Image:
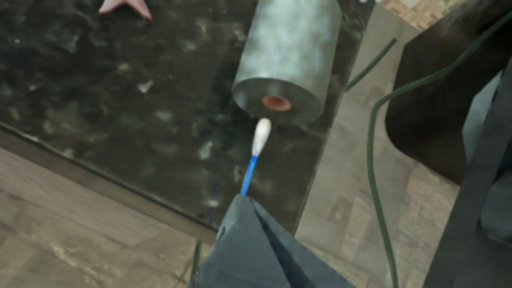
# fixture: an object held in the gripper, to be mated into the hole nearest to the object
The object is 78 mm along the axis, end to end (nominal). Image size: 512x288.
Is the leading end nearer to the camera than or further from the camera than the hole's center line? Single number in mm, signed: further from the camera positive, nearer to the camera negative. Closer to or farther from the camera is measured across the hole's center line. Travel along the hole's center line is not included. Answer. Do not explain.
4.3
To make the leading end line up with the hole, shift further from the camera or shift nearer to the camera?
Nearer
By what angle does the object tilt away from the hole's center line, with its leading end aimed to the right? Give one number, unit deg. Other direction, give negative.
3
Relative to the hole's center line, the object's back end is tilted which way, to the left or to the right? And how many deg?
Left, 3°
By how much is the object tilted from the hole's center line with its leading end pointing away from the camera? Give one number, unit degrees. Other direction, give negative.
-9
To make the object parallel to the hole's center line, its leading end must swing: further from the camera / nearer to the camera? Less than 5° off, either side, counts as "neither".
Further
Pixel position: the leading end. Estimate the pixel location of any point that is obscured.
(266, 119)
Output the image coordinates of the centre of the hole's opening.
(276, 103)
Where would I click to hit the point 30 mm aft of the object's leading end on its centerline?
(245, 188)
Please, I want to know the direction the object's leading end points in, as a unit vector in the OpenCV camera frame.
[0.29, -0.93, 0.22]
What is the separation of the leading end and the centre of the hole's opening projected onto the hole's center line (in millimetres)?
5.9 mm
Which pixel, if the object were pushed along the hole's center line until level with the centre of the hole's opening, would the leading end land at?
(269, 106)
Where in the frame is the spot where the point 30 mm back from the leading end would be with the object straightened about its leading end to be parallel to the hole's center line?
(248, 186)
